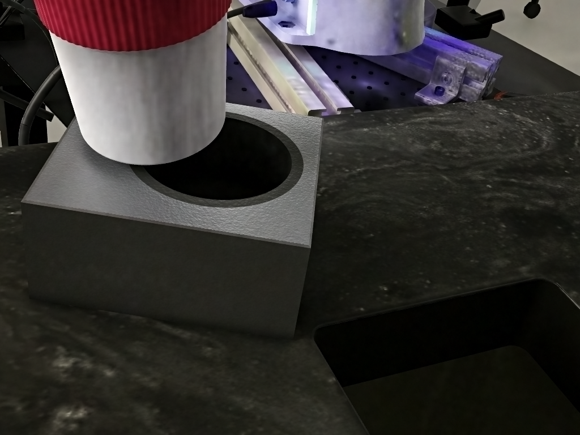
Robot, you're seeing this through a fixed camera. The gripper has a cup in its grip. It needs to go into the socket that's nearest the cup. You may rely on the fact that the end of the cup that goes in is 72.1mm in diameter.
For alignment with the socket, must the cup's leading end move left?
No
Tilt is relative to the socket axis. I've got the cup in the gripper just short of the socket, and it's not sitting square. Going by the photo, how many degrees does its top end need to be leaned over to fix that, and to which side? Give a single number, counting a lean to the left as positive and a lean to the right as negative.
-7°
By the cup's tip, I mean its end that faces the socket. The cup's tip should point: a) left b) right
a
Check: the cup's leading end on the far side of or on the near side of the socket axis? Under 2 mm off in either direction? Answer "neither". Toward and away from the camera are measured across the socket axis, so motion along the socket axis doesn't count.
Far side
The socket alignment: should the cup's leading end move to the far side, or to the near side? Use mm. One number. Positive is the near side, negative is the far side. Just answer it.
+9.9
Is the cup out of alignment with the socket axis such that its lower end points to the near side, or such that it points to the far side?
Far side
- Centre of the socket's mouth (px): [216, 154]
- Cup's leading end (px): [153, 118]
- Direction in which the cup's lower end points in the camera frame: [-0.01, 0.70, 0.72]
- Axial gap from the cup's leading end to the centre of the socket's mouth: 11.3 mm
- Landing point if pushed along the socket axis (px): [152, 138]
